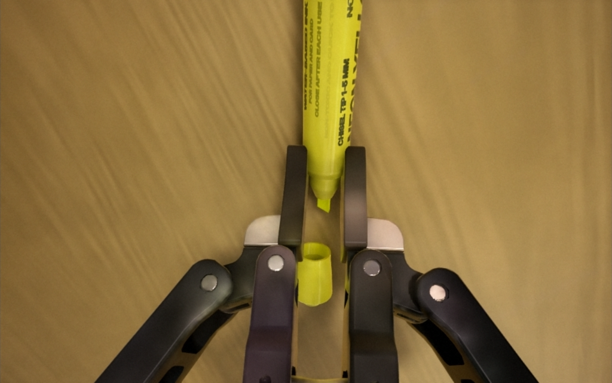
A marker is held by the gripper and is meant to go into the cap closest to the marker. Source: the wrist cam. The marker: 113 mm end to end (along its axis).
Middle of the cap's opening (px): [314, 251]
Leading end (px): [325, 210]
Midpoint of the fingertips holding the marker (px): [325, 161]
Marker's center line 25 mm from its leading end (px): [328, 157]
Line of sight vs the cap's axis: 55.3°
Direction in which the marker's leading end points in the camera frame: [-0.01, 0.81, 0.58]
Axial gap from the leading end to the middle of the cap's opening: 23 mm
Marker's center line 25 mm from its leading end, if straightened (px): [329, 152]
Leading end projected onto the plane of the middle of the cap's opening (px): [323, 256]
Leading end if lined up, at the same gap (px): [316, 206]

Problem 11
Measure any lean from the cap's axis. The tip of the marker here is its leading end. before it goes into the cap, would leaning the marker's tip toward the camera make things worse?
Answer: no

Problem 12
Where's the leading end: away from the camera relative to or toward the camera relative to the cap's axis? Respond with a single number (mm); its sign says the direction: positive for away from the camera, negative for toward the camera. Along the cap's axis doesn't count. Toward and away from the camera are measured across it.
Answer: -3
